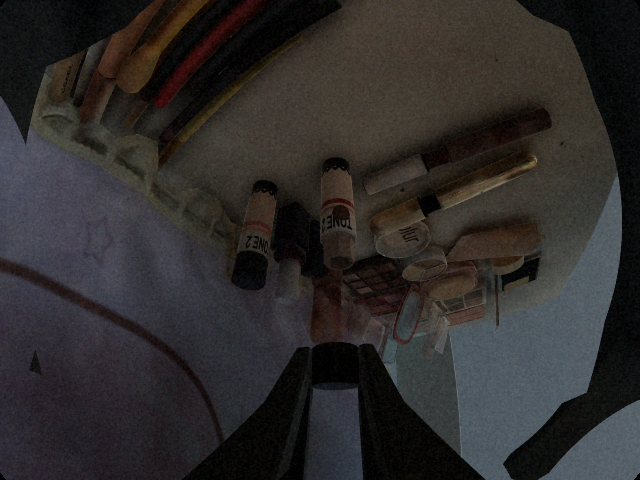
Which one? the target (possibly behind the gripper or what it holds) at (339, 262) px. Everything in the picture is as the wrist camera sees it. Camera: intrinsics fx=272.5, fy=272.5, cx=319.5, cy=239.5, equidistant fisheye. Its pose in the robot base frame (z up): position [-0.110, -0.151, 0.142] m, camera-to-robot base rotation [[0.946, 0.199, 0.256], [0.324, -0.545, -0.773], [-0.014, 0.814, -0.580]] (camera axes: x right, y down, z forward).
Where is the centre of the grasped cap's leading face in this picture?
(335, 349)
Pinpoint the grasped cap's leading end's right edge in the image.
(359, 348)
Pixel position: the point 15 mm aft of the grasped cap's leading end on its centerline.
(335, 384)
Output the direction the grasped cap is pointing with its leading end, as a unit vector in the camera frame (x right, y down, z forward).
[0.01, -0.75, 0.66]
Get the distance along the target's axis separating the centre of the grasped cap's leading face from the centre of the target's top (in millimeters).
43.1 mm
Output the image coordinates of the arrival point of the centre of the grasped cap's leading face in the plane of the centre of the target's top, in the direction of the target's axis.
(334, 260)
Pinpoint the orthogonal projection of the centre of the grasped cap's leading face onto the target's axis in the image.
(341, 350)
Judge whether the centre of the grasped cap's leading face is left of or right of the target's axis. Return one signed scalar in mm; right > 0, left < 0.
-2.4
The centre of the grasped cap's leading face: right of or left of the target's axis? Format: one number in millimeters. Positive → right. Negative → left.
-2.4
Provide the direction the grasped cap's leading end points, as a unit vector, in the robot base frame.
[0.03, -0.09, -1.00]
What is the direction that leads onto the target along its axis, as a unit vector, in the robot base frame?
[0.00, 0.00, -1.00]
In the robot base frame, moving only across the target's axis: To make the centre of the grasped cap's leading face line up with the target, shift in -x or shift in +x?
+x
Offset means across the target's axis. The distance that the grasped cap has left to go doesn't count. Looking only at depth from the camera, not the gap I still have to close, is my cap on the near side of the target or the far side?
It's on the near side.
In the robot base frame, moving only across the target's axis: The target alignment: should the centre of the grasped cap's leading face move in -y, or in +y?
-y
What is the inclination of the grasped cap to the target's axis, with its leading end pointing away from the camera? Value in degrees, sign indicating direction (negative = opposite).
+6
